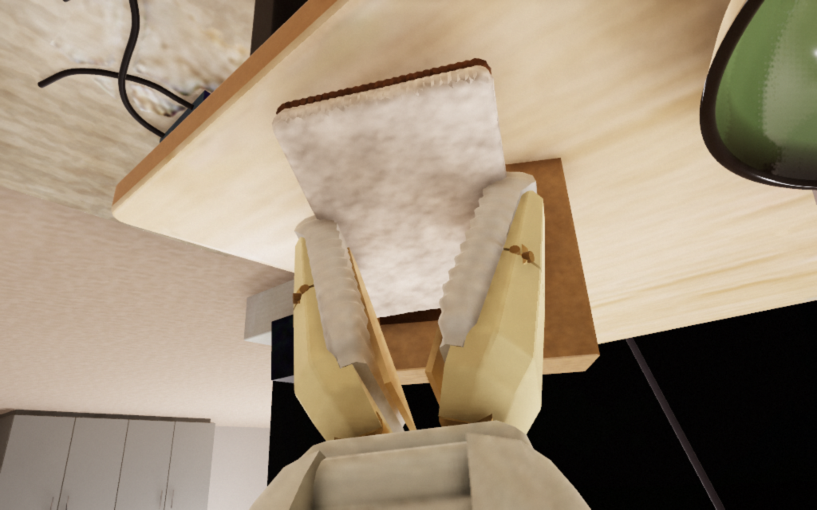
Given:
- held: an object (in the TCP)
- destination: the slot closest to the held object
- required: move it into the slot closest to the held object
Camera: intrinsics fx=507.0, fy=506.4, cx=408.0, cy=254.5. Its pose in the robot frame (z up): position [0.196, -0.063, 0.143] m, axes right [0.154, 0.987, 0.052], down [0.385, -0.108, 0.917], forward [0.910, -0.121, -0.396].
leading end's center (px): [442, 299]
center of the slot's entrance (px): [443, 302]
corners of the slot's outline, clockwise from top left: [365, 292], [522, 277], [527, 312], [365, 326]
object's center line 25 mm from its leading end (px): [430, 262]
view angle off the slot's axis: 18°
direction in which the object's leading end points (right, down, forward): [0.24, 0.68, 0.69]
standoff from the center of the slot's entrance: 4.3 mm
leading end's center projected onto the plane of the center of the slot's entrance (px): [443, 302]
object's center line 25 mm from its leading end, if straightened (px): [436, 280]
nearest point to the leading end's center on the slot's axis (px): [442, 299]
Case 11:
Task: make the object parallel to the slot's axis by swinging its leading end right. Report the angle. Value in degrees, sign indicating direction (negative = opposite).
0
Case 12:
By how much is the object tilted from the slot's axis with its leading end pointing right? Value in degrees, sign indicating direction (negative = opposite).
0
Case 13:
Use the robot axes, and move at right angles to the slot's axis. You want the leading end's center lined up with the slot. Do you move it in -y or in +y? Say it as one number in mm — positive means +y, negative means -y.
0.3
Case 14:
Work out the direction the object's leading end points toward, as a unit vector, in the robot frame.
[0.93, 0.08, 0.37]
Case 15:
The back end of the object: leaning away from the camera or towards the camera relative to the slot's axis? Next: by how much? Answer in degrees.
22° away
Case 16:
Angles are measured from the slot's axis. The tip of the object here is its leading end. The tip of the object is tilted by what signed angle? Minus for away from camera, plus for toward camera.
+22°
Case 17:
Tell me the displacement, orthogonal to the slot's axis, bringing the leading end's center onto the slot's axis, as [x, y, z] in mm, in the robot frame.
[0.0, 0.3, 0.1]
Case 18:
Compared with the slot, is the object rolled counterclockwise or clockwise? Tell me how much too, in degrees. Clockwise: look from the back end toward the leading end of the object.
1° counterclockwise
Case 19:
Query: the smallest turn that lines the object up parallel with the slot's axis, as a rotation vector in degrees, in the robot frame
[0, 22, -5]
